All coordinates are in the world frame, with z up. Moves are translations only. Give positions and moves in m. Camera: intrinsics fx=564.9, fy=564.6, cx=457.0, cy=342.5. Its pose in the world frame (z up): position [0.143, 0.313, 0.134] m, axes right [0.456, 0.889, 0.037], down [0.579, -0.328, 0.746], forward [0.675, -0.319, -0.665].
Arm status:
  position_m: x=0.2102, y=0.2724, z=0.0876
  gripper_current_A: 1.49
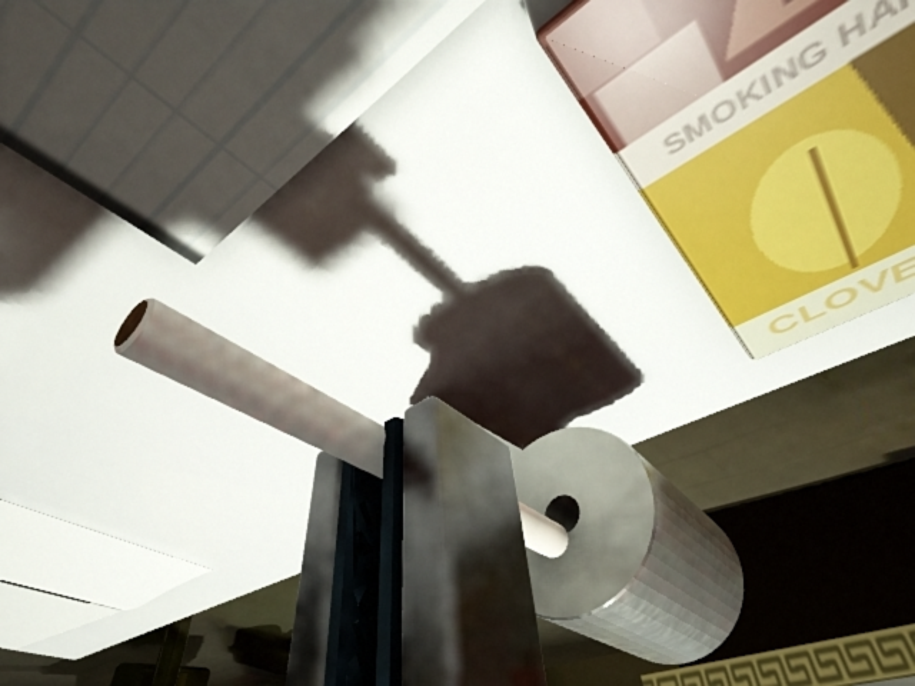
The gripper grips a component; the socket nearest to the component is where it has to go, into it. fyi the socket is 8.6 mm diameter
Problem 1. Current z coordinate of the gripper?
0.0876 m
